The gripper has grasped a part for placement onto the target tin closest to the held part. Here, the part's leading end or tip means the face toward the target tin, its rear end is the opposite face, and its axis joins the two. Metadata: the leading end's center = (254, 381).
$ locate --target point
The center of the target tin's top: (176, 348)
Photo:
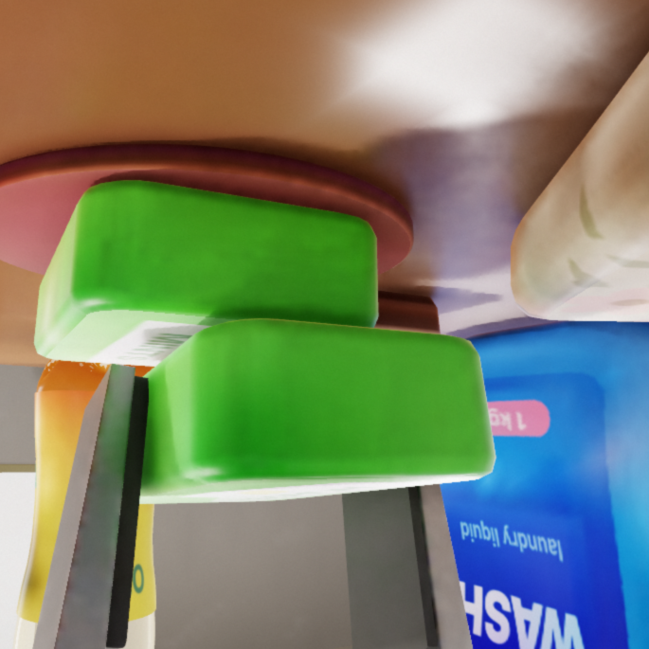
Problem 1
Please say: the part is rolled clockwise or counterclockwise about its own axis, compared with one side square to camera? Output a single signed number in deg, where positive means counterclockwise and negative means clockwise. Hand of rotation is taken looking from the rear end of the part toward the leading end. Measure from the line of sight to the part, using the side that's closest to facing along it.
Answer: -24
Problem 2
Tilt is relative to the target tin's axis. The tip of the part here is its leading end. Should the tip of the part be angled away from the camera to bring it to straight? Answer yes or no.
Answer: no
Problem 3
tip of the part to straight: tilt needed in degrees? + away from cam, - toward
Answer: -7°
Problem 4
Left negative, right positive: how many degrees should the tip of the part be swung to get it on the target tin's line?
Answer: 3°
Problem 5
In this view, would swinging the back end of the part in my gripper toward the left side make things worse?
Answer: No
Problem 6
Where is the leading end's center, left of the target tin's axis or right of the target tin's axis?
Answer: Right
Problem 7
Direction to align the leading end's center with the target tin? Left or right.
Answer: Left
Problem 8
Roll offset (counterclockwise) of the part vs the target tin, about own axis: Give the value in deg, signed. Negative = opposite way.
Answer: -1
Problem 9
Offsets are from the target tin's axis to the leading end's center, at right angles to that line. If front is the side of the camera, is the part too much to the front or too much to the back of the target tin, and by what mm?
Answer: Too much to the front, 3.6 mm.
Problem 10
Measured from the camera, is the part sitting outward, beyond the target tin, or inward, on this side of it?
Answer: Inward
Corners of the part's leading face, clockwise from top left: (94, 412), (216, 307), (499, 334), (272, 417)
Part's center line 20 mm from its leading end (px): (257, 485)
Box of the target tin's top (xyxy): [31, 302, 398, 371]
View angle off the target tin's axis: 83 degrees
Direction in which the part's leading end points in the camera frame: [-0.03, -0.94, 0.35]
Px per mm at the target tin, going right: 4.8
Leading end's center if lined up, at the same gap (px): (175, 380)
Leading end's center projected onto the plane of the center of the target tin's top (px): (254, 349)
